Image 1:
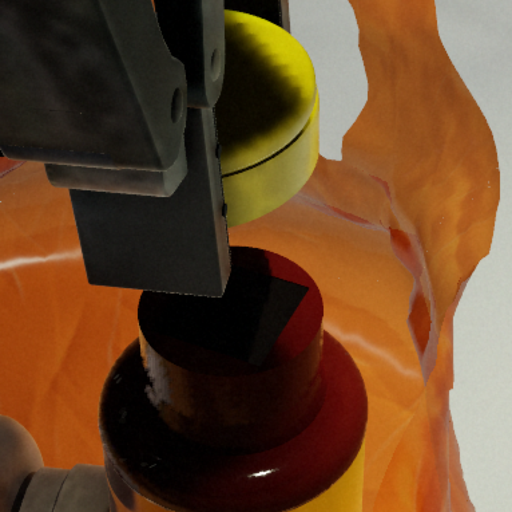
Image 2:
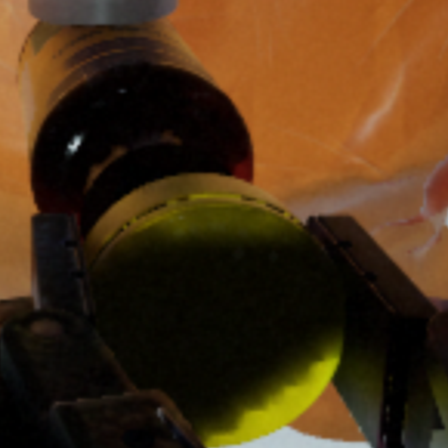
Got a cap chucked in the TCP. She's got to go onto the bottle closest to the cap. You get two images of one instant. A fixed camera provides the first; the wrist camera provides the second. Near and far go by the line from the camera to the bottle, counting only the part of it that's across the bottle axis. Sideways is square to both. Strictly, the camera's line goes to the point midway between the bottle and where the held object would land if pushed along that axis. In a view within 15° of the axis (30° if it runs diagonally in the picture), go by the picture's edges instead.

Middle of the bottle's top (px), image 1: [230, 308]
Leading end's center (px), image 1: [195, 150]
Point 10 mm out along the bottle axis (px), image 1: [229, 267]
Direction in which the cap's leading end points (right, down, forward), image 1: [0.01, 0.74, 0.68]
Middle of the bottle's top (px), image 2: [161, 219]
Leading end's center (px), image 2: [194, 289]
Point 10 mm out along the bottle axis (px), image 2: [171, 242]
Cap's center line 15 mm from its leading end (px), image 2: [215, 334]
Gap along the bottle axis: 36.0 mm
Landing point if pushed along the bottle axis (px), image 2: [156, 198]
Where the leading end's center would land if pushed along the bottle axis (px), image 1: [203, 309]
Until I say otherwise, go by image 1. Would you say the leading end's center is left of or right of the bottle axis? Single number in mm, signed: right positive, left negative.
-4.8
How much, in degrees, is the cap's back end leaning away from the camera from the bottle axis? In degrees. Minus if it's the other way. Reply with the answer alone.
1
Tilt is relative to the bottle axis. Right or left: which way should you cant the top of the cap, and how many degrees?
Right, 4 degrees
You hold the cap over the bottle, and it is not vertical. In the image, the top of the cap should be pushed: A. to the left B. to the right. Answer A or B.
B
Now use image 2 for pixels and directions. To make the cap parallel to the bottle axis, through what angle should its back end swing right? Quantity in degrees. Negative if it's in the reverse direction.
-1
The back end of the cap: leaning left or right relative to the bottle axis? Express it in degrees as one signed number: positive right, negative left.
1
